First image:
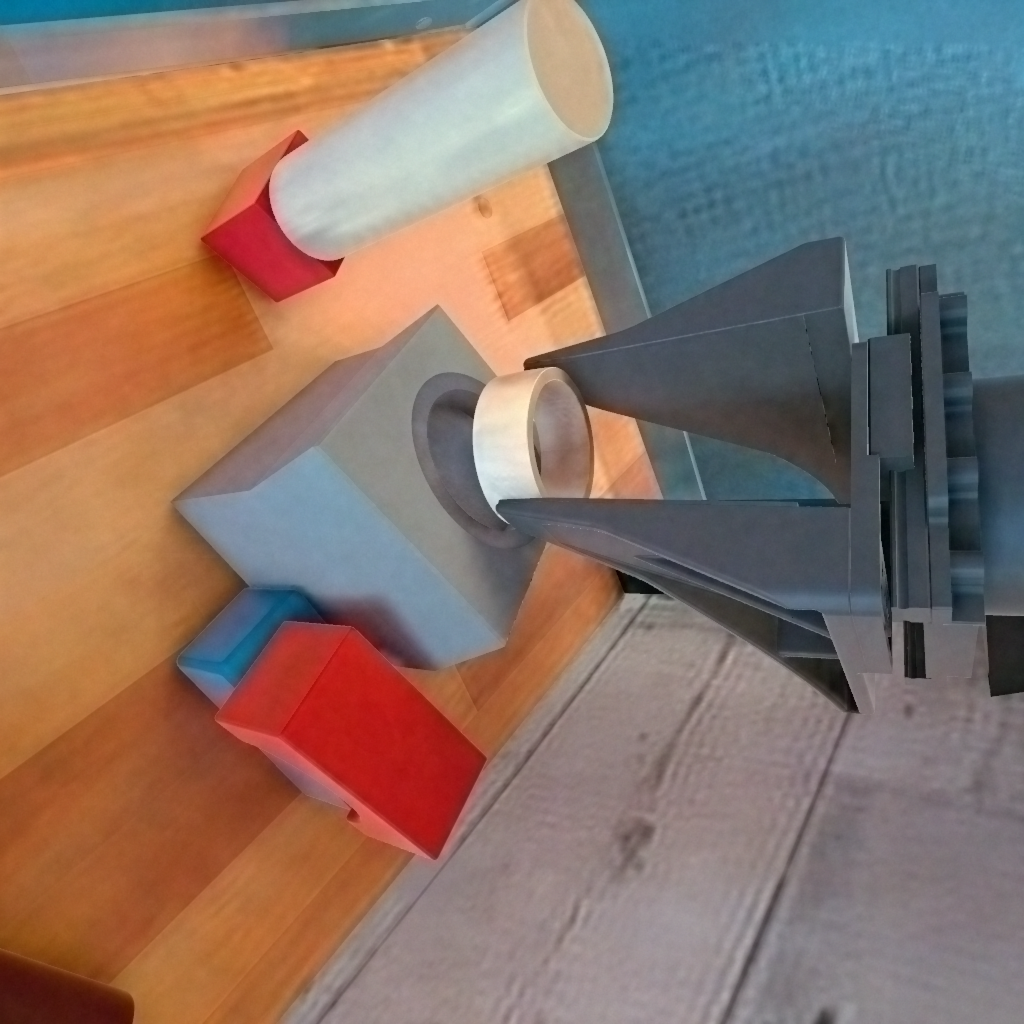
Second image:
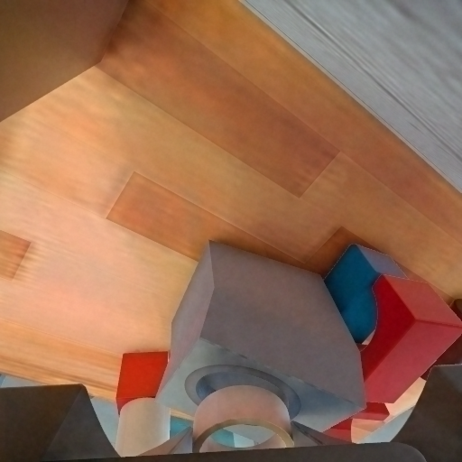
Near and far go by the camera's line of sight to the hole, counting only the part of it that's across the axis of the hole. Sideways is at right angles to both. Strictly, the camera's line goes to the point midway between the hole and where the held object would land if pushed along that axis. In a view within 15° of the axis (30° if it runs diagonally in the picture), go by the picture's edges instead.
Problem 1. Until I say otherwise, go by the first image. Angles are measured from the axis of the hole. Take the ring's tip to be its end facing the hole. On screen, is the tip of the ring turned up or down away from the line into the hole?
up
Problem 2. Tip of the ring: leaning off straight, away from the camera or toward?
Toward
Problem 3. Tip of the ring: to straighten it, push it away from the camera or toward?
Away
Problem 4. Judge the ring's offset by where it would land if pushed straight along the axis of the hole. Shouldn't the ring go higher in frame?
Yes
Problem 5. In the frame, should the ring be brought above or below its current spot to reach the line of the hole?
Above
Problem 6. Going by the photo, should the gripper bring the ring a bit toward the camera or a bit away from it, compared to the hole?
A bit away from the camera, 1 mm.
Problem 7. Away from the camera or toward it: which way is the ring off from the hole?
toward
